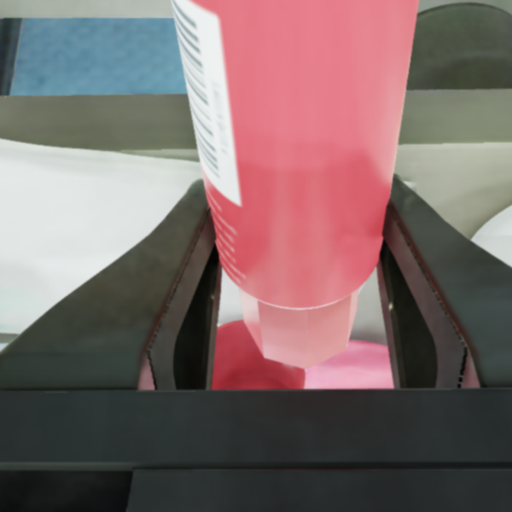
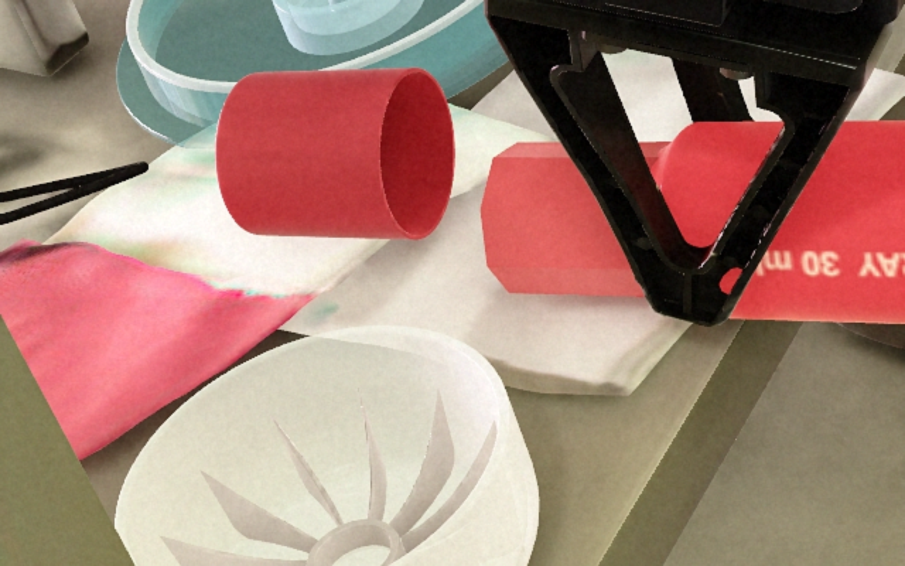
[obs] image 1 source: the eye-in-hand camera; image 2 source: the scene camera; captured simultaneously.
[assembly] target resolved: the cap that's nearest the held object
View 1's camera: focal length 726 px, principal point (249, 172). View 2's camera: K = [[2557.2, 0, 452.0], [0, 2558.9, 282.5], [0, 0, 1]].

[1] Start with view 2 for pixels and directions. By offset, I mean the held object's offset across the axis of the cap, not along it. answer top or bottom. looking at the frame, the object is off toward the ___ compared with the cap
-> bottom

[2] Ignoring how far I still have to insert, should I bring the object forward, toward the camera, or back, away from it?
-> I should bring it back.

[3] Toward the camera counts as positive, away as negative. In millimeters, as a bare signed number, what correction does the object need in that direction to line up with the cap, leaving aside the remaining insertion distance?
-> -11.4
